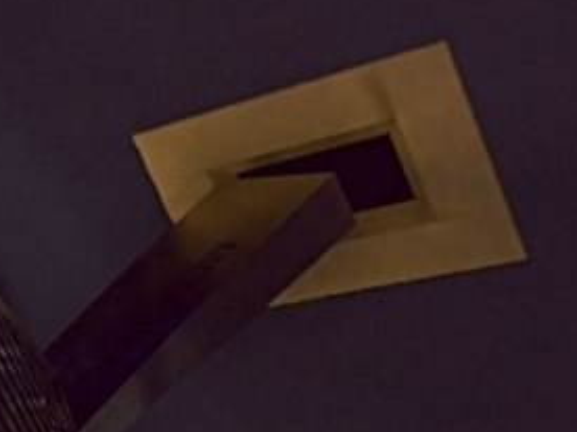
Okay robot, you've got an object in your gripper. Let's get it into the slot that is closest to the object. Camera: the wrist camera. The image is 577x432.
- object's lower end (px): (286, 200)
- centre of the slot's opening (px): (317, 194)
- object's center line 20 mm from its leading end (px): (114, 359)
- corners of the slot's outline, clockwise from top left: (214, 173), (392, 126), (427, 217), (251, 254)
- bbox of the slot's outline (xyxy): [214, 126, 427, 254]
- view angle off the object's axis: 52 deg
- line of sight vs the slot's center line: 32 deg
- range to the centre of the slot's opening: 10.2 cm
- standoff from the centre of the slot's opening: 3.4 mm
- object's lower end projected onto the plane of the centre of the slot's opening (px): (300, 180)
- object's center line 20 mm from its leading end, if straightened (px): (189, 344)

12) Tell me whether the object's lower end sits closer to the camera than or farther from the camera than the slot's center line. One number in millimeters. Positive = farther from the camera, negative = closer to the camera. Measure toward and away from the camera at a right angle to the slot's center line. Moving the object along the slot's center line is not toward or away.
-0.4

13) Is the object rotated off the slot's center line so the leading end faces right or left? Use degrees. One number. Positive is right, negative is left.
11

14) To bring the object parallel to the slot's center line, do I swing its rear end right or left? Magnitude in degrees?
right, 11 deg

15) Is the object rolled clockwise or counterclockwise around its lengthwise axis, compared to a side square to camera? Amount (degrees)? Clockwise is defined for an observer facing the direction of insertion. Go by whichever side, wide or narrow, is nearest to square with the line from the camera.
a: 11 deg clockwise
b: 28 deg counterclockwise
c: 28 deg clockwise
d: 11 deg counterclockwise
c

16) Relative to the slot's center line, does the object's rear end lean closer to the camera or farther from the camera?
farther

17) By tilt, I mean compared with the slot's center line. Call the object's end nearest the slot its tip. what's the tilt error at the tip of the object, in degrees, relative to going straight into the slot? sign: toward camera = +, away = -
+18°
